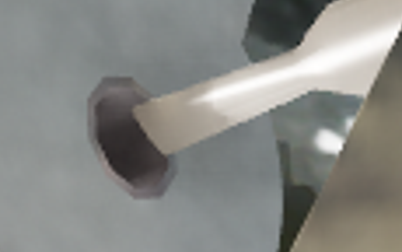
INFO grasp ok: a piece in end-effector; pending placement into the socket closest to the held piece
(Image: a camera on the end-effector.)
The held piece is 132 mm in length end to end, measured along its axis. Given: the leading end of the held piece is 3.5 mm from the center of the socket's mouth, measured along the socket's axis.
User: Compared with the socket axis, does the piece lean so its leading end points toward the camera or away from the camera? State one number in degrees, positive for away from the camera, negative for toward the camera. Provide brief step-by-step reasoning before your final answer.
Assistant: If it were straight, the piece would be seen about 49° from end-on
It's seen about 55° from end-on
Its tail end leans 55 - 49 = 6° away from the camera, so its leading end points toward the camera
Answer: -6
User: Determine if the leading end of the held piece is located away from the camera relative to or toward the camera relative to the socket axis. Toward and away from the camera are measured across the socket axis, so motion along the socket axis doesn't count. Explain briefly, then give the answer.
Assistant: Leading end at (149, 131), socket at (132, 136)
Gap along the axis ≈ 3.5 mm
Pushed straight in, it lands at (123, 141)
Its miss has a component of 10.8 px toward the camera
Scale that way ≈ 7.04 px/mm
Offset = 10.8 / 7.04 = 1.5 mm
Answer: toward
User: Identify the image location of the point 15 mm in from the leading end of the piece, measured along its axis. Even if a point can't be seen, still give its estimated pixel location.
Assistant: (277, 80)
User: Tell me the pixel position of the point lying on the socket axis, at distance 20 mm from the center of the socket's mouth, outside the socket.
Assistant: (292, 79)
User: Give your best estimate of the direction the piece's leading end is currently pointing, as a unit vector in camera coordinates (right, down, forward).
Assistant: [-0.78, 0.37, 0.51]
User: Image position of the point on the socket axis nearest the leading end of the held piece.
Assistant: (159, 127)
